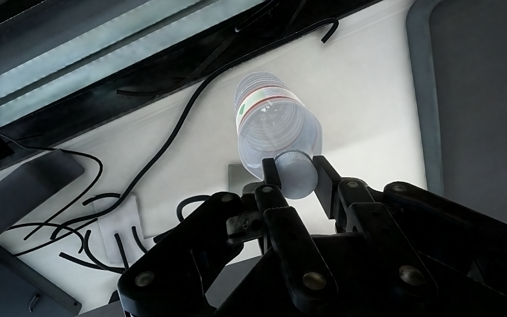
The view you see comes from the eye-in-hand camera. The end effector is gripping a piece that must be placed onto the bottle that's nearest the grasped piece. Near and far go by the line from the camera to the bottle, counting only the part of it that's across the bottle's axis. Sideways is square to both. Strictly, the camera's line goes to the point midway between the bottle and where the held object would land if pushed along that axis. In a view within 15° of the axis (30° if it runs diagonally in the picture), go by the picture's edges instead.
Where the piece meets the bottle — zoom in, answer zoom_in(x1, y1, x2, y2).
zoom_in(240, 100, 340, 200)
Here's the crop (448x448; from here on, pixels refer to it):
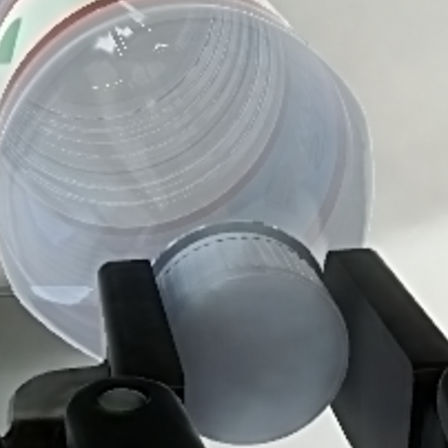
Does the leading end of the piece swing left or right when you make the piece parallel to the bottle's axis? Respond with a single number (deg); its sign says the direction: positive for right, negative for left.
0
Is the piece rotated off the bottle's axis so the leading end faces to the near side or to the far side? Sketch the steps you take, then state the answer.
Leading end at (230, 310)
10 mm back along its center line: (243, 340)
If it were straight, that would be at (246, 346)
The difference has a component of 6.5 px to the near side
At about 6.35 px/mm, that's 6.5 / 6.35 = 1.0 mm
Its tail end leans asin(1.0 / 10) = 6° that way, so its leading end points to the far side
So: Far side
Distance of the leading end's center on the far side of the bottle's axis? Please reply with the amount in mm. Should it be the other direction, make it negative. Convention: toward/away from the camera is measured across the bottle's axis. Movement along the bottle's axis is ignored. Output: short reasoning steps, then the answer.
Leading end at (230, 310), bottle at (223, 291)
Gap along the axis ≈ 8.5 mm
Pushed straight on, it lands at (218, 282)
Its miss has a component of 9.8 px to the near side
Scale that way ≈ 5.9 px/mm
Offset = 9.8 / 5.9 = 1.7 mm
So: -1.7
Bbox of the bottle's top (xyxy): [144, 218, 302, 360]
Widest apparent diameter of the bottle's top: 162 px
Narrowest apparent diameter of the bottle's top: 138 px
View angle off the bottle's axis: 30 degrees
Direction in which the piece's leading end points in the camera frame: [-0.04, -0.36, 0.93]
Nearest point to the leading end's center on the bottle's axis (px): (235, 319)
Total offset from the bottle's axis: 1.7 mm
